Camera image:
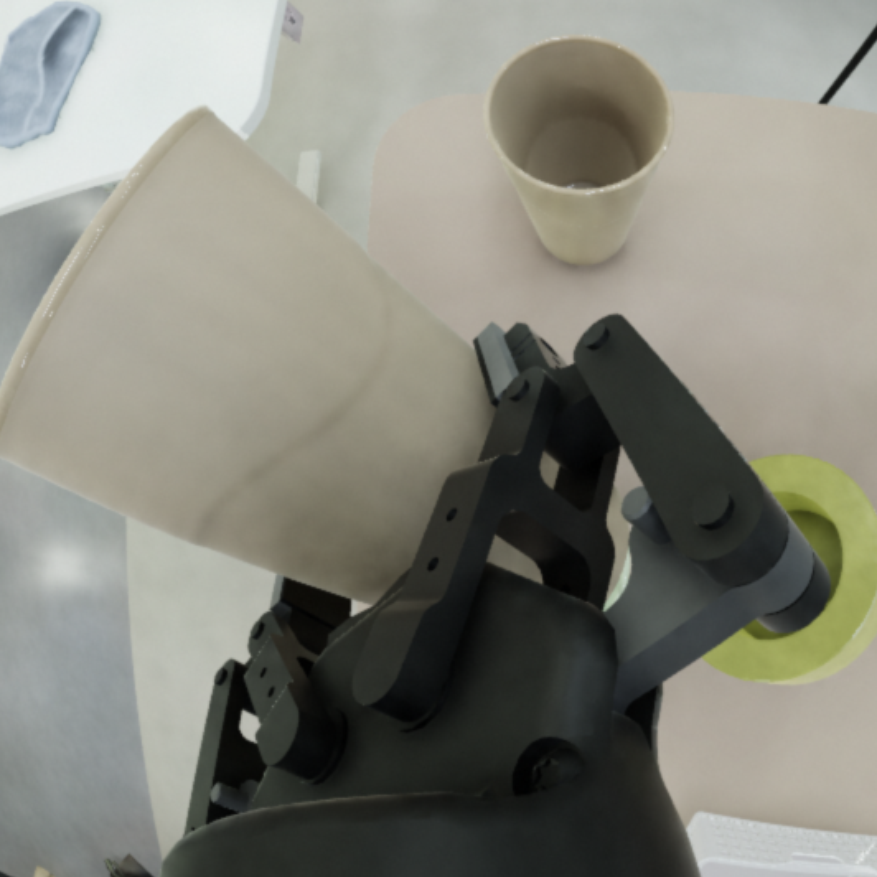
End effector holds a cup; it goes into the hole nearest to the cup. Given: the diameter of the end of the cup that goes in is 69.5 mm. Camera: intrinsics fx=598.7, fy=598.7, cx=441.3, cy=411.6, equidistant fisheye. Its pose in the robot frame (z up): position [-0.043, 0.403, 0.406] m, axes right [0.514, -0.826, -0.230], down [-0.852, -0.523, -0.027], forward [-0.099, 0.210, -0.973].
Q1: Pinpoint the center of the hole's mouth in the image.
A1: [771, 564]

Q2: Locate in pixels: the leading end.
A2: [547, 554]

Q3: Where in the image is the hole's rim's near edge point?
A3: [834, 593]

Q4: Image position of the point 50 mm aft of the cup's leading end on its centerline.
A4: [441, 494]

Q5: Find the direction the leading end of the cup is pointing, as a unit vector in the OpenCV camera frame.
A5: [0.70, 0.49, 0.51]

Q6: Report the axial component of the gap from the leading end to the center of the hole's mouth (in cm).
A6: 13.76 cm

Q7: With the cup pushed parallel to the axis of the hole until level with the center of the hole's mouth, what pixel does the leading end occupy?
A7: [707, 614]

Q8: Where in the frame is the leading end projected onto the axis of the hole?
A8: [640, 475]

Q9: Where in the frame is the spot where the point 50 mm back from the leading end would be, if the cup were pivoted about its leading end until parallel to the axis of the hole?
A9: [438, 510]

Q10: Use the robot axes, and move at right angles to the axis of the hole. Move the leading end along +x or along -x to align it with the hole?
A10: +x

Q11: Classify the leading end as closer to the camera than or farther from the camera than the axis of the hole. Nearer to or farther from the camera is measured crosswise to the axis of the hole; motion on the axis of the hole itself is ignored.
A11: Farther

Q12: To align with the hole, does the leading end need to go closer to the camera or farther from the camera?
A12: Closer

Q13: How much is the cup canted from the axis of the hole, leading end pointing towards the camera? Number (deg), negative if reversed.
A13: 3

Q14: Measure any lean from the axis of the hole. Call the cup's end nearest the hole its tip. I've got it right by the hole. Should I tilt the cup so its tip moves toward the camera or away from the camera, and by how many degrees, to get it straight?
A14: Tip away from the camera, 3°

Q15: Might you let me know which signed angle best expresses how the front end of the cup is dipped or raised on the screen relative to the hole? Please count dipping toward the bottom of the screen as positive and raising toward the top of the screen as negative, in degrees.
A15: +5°

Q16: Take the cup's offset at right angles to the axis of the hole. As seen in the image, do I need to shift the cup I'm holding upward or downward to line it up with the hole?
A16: upward

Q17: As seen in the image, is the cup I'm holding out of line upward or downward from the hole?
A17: downward

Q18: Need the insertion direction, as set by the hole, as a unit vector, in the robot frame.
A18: [-0.02, -0.69, -0.73]

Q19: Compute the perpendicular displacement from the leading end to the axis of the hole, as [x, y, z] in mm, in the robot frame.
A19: [39.0, -10.6, 8.7]

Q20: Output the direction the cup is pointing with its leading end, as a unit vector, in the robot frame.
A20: [-0.10, -0.73, -0.68]
